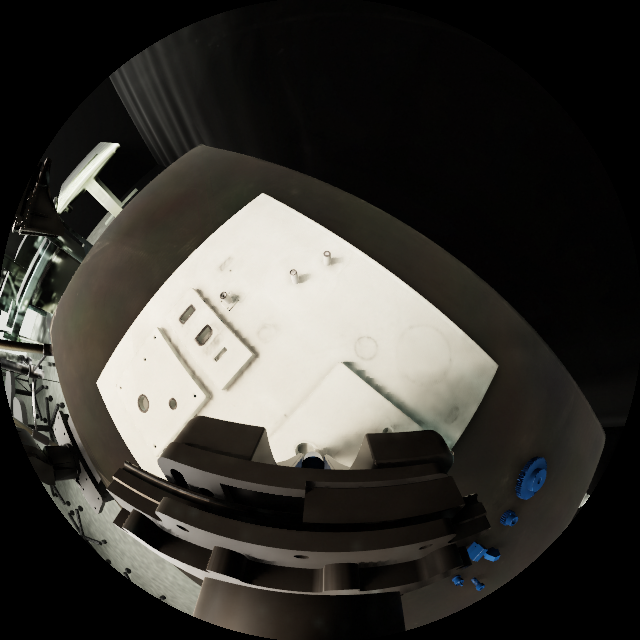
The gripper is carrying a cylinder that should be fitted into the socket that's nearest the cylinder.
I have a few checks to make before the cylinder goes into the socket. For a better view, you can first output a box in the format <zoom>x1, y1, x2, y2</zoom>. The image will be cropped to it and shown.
<zoom>260, 410, 360, 510</zoom>
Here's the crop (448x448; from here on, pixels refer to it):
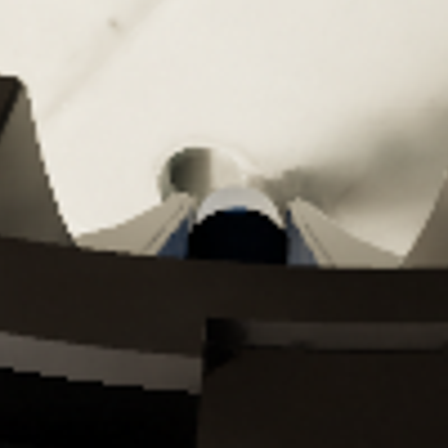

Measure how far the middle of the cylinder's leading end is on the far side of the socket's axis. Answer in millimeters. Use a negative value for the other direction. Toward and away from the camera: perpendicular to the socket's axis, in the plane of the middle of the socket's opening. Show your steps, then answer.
Leading end at (237,224), socket at (202,186)
Gap along the axis ≈ 7.3 mm
Pushed straight in, it lands at (240,212)
Its miss has a component of 15.5 px further from the camera
Scale that way ≈ 4.63 px/mm
Offset = 15.5 / 4.63 = 3.3 mm
So: 3.3

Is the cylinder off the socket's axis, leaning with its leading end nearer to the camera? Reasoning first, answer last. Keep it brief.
Leading end at (237,224)
30 mm back along its center line: (237,243)
If it were straight, that would be at (225,280)
The difference has a component of 37.3 px nearer to the camera
At about 5.48 px/mm, that's 37.3 / 5.48 = 6.8 mm
Its rear end leans asin(6.8 / 30) = 13° that way, so its leading end points further from the camera
So: No

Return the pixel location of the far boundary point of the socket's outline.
(191,224)

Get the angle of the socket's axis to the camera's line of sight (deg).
18°

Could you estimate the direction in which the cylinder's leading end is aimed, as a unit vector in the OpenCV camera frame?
[-0.03, 0.50, 0.87]

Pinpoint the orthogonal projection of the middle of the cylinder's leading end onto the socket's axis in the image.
(198,197)
